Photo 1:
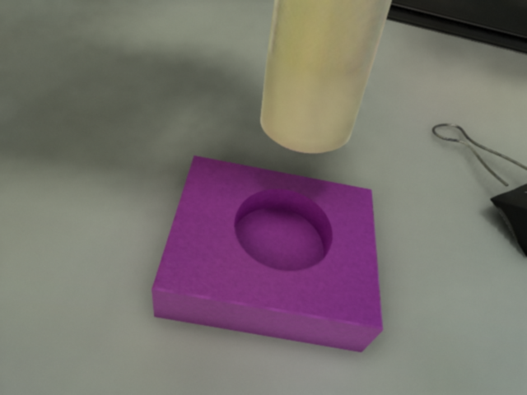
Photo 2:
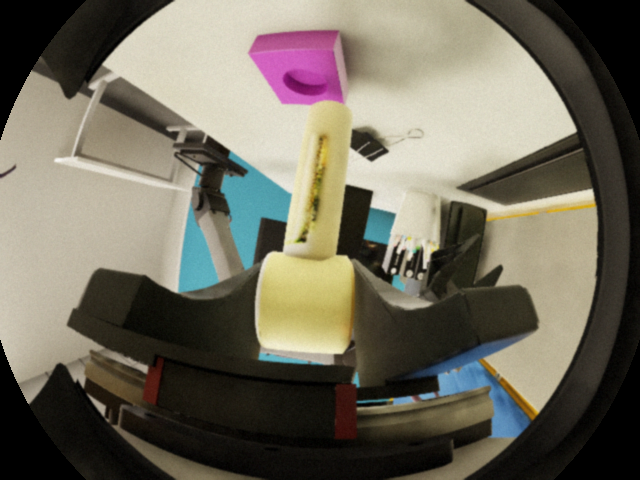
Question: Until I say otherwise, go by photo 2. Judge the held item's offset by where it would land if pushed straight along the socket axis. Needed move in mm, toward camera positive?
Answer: -7.6 mm
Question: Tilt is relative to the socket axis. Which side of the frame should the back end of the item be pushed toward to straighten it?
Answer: Left
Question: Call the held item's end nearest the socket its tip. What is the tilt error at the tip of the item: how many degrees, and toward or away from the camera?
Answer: 6° away from the camera
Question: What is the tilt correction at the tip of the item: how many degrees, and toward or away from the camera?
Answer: 6° toward the camera
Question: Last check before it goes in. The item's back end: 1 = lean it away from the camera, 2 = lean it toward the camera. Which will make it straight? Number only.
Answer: 1
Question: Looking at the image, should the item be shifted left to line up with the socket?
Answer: Yes
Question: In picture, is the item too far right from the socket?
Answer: Yes
